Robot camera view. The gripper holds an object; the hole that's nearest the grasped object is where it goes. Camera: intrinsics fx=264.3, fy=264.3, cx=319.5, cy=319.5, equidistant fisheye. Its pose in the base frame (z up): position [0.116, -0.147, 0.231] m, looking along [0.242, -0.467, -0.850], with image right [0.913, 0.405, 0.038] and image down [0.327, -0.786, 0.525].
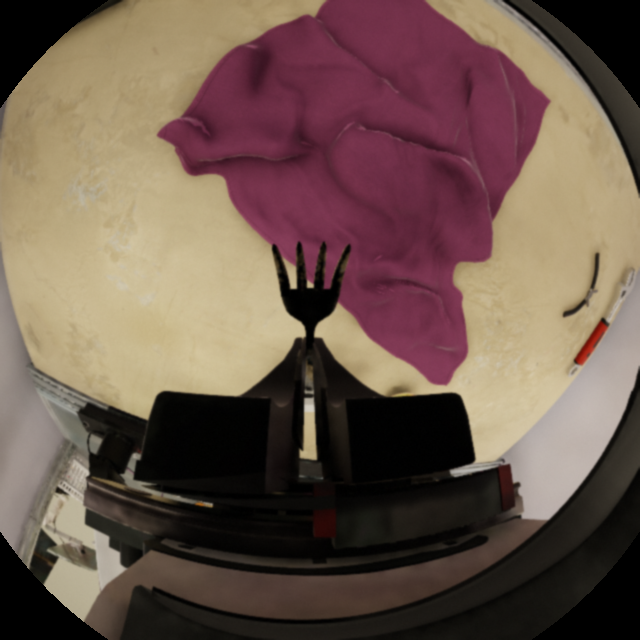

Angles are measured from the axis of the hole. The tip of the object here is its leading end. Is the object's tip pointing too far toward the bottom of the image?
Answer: No

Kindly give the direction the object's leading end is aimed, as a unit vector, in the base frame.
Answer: [0.33, -0.79, -0.52]

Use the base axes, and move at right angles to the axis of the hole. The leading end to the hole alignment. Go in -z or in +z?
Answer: +z

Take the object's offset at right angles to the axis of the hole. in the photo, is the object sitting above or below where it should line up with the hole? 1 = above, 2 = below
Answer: 1

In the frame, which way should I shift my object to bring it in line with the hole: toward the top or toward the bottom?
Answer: bottom

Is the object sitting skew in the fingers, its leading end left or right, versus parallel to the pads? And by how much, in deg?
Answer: 0 degrees

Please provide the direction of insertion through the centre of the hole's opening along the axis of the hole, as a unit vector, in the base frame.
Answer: [0.33, -0.82, -0.47]
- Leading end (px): (309, 390)
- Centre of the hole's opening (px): (307, 395)
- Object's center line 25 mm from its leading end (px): (309, 385)

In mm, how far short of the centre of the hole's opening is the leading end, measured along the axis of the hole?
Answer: Unclear when looking along the axis: probably 0 to 21 mm. A side view would help.
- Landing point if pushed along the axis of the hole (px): (309, 390)
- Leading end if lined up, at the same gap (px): (307, 395)
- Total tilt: 3 degrees
